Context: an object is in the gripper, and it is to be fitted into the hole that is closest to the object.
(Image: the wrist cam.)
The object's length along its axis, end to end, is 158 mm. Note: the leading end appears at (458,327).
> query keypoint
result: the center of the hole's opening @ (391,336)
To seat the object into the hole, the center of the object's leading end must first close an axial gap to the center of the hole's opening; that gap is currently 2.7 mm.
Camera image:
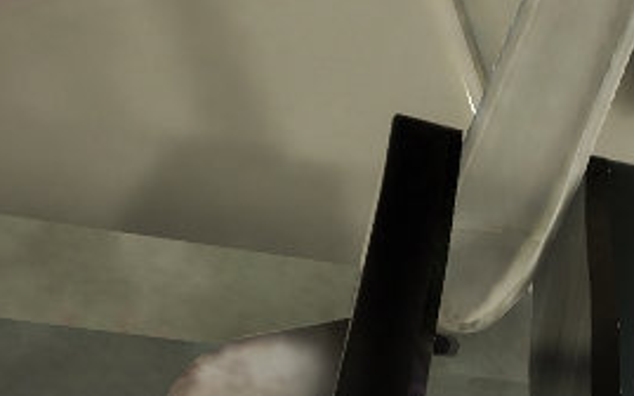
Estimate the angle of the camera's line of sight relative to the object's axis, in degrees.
29.5 degrees

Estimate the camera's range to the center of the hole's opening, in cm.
13.1 cm

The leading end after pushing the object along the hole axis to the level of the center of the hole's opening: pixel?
(454,341)

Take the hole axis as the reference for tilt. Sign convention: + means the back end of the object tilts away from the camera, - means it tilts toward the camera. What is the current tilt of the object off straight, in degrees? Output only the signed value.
-14.1

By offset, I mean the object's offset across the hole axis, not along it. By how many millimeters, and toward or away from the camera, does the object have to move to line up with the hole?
1.7 mm toward the camera.
